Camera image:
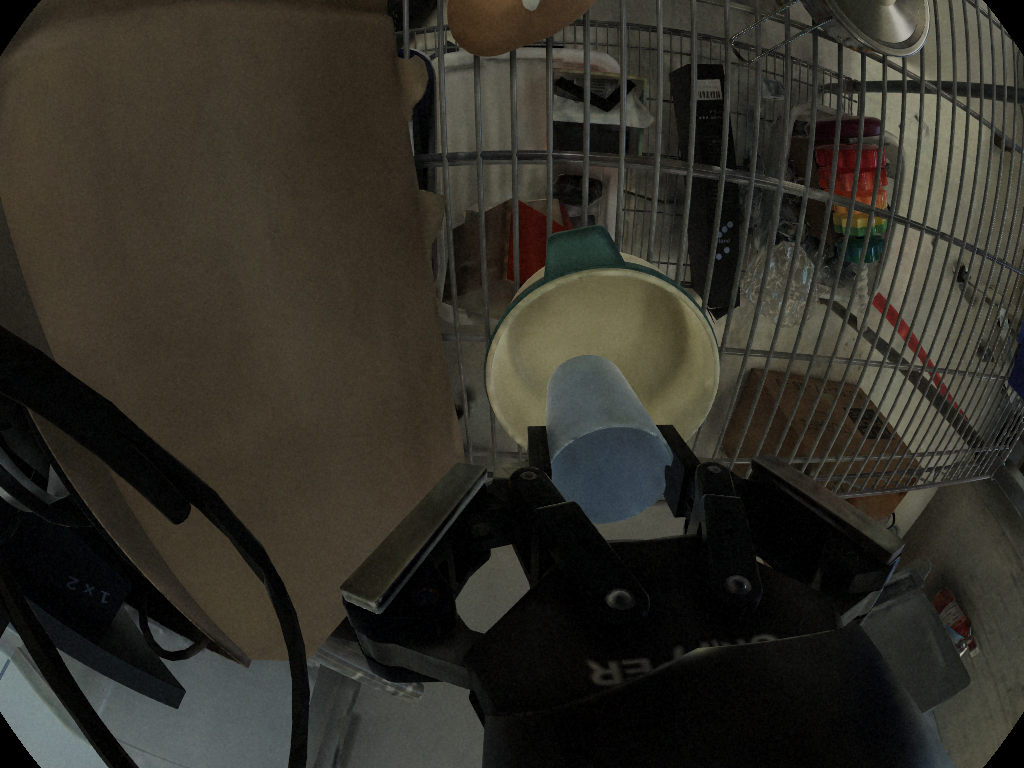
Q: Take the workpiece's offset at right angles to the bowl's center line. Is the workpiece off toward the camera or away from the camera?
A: toward the camera
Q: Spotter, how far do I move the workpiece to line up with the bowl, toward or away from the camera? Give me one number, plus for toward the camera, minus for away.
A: -6.7 mm
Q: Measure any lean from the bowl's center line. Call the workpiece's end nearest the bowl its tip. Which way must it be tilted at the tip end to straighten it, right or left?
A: right
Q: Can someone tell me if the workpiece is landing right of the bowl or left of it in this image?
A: It's landing left of it.
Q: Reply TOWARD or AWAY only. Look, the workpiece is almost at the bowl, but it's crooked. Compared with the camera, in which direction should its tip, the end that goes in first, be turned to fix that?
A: TOWARD
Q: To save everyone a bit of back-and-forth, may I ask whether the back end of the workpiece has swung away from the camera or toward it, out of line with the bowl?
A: Toward
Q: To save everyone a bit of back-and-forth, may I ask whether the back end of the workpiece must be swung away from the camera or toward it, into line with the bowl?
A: Away
